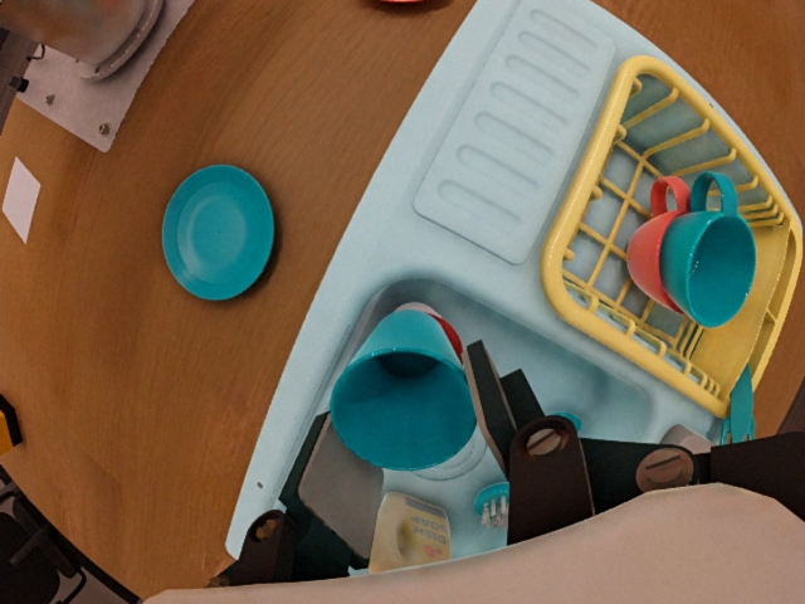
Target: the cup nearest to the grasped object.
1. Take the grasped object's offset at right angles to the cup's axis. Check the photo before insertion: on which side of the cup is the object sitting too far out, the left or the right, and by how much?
The left, 2.7 mm
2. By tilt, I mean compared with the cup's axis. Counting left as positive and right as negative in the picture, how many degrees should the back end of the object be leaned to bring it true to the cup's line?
-2°
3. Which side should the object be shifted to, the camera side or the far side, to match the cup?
The far side, 7.5 mm.
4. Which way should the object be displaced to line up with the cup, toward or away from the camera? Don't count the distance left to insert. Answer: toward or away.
away
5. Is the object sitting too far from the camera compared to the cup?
No
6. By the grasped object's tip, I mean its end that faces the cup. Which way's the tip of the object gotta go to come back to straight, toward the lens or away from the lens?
Away
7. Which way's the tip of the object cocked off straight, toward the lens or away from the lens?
Toward
